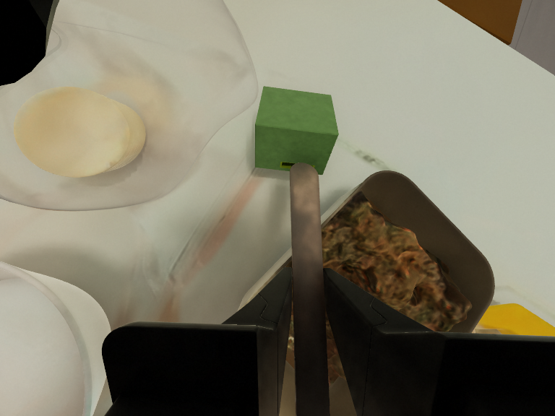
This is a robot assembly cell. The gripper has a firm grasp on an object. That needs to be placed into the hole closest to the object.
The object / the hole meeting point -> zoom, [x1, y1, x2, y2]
[200, 80, 400, 280]
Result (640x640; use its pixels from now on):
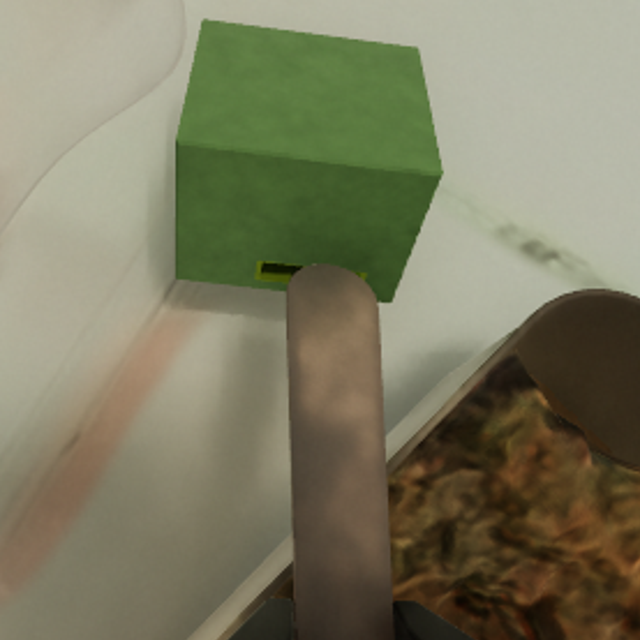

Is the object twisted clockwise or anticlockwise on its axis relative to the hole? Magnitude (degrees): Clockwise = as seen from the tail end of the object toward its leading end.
5° clockwise

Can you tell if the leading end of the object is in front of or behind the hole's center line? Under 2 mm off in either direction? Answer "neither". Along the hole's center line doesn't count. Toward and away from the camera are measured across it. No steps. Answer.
In front

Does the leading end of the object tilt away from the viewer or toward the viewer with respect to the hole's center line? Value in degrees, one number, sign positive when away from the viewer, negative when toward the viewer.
-2

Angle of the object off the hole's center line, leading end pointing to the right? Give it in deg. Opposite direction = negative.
-1
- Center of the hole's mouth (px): [310, 276]
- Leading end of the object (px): [331, 265]
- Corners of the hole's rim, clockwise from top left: [262, 261], [361, 273], [356, 290], [259, 279]
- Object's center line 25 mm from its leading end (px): [334, 351]
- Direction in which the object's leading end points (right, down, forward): [0.05, -0.83, 0.55]
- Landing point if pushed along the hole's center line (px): [330, 227]
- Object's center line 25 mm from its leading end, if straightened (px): [333, 349]
